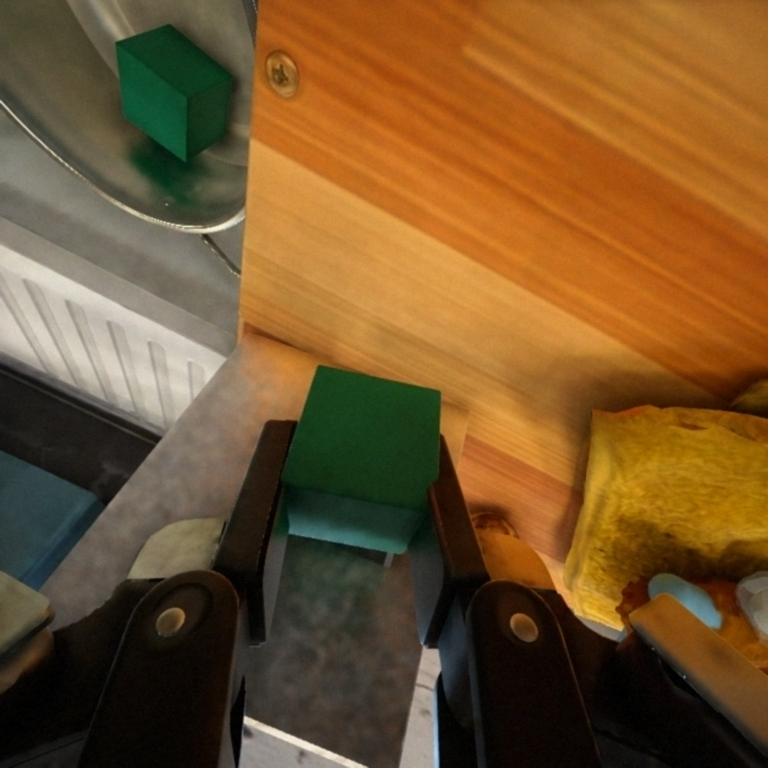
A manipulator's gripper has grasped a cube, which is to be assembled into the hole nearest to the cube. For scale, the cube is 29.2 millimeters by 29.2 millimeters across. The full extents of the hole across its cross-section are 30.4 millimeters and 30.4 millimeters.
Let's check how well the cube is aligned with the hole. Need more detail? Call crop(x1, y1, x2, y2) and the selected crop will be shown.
crop(220, 410, 460, 650)
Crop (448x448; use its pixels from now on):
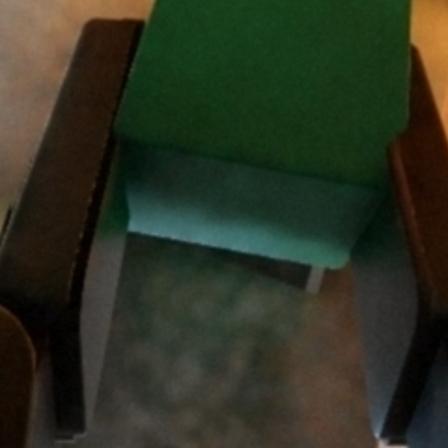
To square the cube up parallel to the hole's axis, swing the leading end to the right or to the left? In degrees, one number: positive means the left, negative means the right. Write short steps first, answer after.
Leading end at (250, 143)
20 mm back along its center line: (270, 76)
If it were straight, that would be at (268, 78)
The difference has a component of 1.7 px to the right
At about 8.39 px/mm, that's 1.7 / 8.39 = 0.2 mm
Its rear end leans asin(0.2 / 20) = 1° that way, so its leading end points to the left
Answer: -1
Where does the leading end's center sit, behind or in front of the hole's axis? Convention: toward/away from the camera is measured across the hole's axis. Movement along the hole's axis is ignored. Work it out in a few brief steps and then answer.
Leading end at (250, 143), hole at (249, 152)
Gap along the axis ≈ 4.8 mm
Pushed straight in, it lands at (247, 156)
Its miss has a component of 5.0 px toward the viewer
Scale that way ≈ 6.59 px/mm
Offset = 5.0 / 6.59 = 0.8 mm
Answer: in front
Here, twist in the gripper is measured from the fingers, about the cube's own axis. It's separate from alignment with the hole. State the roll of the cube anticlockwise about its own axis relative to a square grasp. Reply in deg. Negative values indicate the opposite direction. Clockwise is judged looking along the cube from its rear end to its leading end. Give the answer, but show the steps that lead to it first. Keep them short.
Across its leading end, its midline runs from (148, 123) to (351, 163)
Square in the fingers, that would run from (145, 136) to (351, 151)
So it's rolled about 7° clockwise
Answer: -7
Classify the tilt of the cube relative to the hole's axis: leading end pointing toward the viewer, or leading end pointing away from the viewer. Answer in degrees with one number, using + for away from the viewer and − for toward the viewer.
-1
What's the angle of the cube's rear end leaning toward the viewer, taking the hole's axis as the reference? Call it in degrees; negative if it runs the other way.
-1
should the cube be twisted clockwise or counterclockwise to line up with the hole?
clockwise
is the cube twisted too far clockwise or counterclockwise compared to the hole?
counterclockwise
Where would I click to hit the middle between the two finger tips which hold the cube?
(252, 77)
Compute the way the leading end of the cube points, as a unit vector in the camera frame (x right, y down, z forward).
[-0.18, 0.61, 0.77]
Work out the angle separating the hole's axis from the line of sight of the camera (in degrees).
22°
